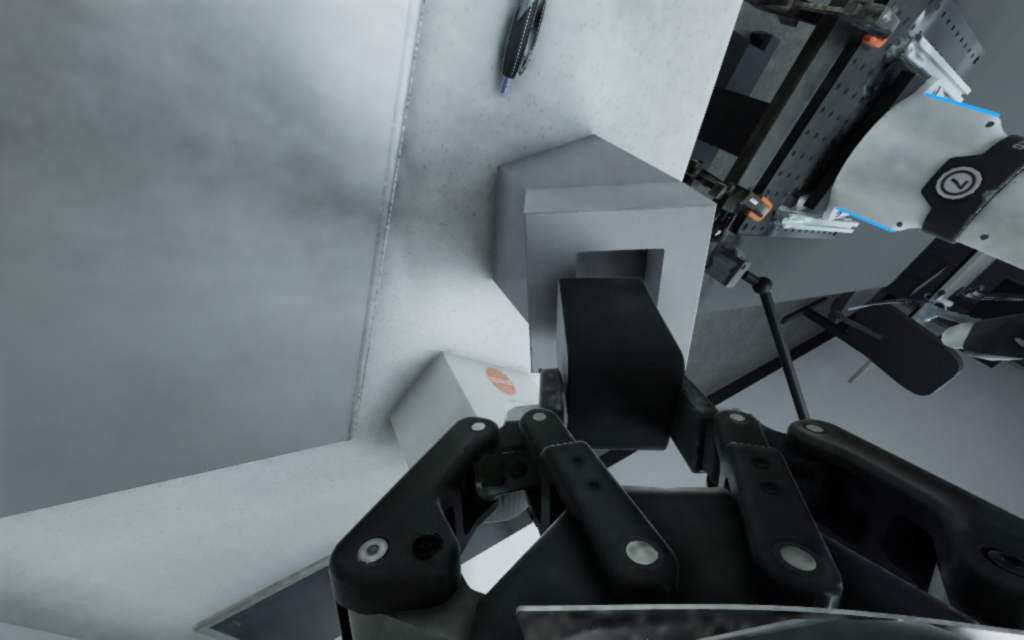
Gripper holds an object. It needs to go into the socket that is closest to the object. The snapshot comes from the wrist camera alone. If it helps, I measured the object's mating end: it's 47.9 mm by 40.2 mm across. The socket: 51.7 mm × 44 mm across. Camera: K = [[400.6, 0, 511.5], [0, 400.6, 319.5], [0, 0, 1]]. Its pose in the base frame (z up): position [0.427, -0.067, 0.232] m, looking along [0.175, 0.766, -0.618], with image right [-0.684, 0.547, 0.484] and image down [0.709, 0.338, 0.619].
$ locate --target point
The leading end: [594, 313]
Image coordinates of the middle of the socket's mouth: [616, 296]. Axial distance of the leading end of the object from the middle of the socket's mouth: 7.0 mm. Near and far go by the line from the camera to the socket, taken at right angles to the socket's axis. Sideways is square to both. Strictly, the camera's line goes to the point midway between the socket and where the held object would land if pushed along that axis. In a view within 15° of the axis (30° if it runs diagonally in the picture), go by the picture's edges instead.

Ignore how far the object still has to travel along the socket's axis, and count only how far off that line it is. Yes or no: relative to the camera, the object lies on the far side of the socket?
Yes
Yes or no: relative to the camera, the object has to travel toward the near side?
Yes
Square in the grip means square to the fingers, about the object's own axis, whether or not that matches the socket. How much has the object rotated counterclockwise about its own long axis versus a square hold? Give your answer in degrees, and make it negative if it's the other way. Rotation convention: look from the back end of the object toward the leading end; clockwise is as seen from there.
0
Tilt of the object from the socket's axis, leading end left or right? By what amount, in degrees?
0°
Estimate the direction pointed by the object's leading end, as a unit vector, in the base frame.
[-0.24, 0.52, -0.82]
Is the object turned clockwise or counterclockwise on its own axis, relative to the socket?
clockwise
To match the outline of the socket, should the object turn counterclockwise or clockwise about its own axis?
counterclockwise
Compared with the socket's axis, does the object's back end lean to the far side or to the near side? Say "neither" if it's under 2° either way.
neither
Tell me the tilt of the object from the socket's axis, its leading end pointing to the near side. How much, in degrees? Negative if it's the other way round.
0
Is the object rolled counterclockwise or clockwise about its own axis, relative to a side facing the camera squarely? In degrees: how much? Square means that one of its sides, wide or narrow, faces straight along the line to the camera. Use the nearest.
16° clockwise
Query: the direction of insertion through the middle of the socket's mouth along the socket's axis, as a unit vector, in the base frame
[-0.24, 0.53, -0.82]
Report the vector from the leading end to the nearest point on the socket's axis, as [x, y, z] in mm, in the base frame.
[-13.1, 1.2, 4.5]
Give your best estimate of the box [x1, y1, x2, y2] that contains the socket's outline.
[574, 248, 664, 337]
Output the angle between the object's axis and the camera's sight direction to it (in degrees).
30
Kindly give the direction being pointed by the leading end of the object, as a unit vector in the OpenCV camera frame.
[0.05, -0.50, 0.86]
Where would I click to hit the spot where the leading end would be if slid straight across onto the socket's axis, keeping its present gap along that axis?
[619, 302]
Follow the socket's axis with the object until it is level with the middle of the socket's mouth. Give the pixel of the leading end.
[593, 307]
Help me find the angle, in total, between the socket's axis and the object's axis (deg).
0
